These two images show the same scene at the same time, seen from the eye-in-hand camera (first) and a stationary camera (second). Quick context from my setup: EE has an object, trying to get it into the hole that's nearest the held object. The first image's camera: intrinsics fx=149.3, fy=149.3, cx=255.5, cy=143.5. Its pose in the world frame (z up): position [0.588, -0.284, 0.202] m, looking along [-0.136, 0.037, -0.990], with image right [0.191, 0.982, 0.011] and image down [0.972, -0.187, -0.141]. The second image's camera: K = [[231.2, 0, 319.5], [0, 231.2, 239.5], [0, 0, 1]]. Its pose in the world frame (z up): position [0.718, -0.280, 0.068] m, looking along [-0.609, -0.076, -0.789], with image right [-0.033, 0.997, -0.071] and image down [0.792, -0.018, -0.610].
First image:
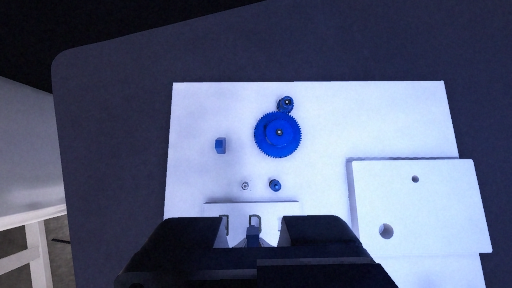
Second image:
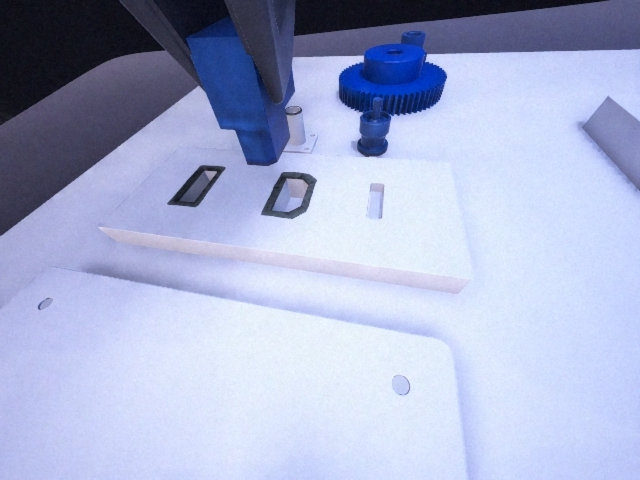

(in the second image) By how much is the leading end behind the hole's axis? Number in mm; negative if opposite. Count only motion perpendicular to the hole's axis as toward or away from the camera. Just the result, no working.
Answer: -0.3
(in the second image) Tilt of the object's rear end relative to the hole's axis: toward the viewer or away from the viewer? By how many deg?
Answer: 1° toward
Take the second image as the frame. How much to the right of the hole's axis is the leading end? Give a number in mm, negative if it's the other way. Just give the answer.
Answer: -3.0
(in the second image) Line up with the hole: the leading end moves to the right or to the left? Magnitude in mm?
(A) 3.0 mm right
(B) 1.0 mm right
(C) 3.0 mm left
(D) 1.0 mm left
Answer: A
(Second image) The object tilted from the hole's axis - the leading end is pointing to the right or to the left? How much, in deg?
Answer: 0°
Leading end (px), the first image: (252, 233)
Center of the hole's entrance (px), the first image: (255, 224)
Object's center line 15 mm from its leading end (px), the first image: (252, 240)
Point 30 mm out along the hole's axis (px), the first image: (255, 237)
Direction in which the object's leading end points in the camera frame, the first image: [-0.02, 0.13, 0.99]
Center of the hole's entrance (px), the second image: (291, 193)
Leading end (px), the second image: (271, 148)
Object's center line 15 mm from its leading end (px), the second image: (256, 89)
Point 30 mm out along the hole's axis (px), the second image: (271, 99)
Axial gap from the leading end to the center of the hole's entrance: 17.9 mm
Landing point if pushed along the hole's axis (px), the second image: (283, 195)
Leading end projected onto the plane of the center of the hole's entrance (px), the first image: (253, 226)
